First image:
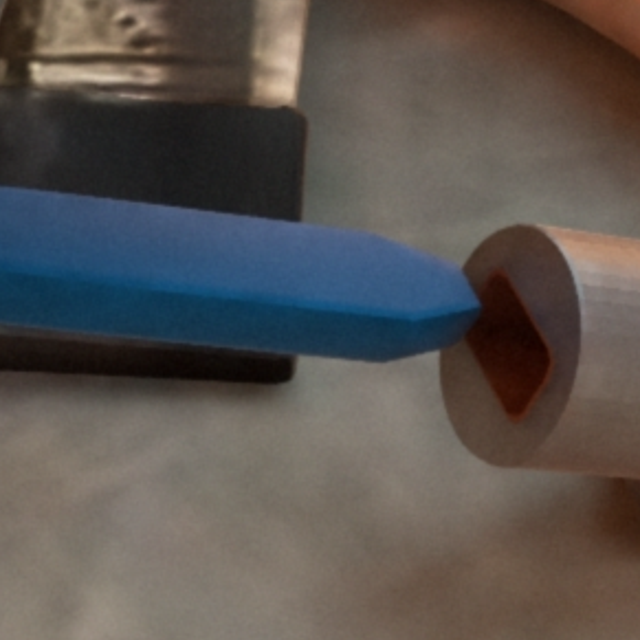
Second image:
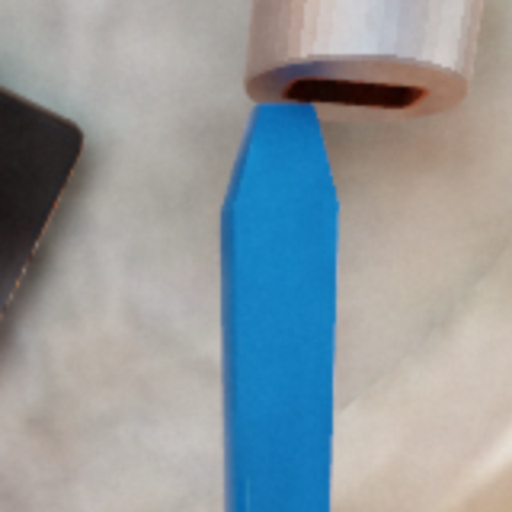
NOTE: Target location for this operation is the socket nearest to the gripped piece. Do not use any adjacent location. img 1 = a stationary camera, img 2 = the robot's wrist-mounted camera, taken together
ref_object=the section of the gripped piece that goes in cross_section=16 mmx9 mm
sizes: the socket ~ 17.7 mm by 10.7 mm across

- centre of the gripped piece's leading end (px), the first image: [455, 306]
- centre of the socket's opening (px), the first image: [506, 344]
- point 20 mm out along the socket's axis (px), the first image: [369, 328]
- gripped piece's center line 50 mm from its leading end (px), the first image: [122, 268]
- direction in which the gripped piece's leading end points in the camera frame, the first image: [0.79, 0.07, 0.60]
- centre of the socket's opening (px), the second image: [353, 93]
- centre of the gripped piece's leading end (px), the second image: [279, 109]
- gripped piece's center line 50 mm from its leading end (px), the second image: [277, 477]
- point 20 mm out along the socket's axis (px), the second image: [333, 251]
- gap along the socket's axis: 2.1 mm
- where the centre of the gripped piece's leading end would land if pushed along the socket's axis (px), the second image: [281, 92]
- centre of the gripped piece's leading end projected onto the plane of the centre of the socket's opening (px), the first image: [469, 308]
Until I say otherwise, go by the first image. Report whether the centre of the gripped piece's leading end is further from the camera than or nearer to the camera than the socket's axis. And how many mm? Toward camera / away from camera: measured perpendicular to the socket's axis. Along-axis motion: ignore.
further, 8.9 mm
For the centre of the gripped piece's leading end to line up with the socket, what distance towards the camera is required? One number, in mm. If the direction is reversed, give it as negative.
8.9
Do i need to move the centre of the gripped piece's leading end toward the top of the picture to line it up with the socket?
no
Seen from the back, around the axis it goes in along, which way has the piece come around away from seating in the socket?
Clockwise
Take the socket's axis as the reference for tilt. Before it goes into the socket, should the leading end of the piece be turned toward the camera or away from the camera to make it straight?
toward
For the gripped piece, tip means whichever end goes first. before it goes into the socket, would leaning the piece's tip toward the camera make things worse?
no
